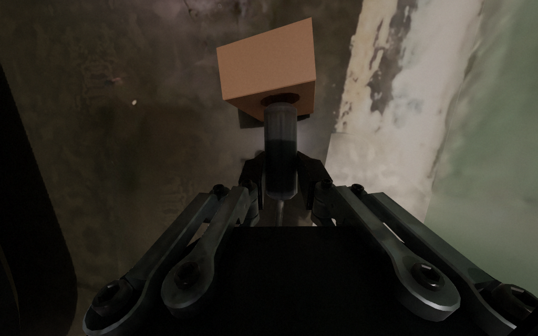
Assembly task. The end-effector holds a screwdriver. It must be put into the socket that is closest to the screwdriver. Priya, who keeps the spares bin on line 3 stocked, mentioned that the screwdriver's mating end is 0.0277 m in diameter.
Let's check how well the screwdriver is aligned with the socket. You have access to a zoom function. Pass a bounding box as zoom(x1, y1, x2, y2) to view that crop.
zoom(190, 60, 340, 210)
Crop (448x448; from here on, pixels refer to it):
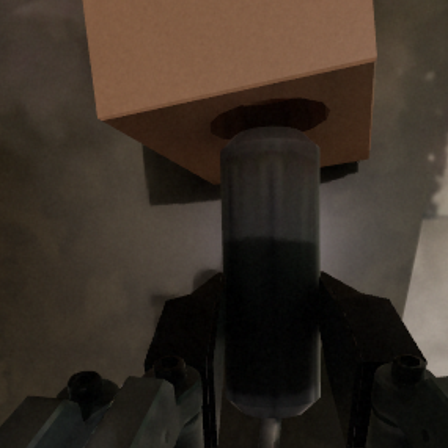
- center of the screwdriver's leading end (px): (269, 136)
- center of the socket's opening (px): (268, 122)
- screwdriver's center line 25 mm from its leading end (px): (269, 228)
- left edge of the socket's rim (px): (208, 130)
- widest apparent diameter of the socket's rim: 122 px
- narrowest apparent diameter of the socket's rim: 40 px
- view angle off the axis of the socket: 72°
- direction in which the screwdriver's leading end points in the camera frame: [0.00, -0.99, -0.11]
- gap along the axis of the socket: 2.2 mm
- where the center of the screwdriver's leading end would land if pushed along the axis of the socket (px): (269, 128)
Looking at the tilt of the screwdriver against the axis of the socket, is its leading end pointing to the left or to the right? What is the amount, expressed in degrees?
6° right
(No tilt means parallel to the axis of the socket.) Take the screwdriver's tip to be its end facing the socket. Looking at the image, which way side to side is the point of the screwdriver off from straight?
Right
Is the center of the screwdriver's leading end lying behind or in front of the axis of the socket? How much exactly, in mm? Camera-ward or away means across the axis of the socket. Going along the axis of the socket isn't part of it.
4.9 mm behind
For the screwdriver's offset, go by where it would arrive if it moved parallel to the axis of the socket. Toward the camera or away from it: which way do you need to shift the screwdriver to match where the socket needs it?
Toward
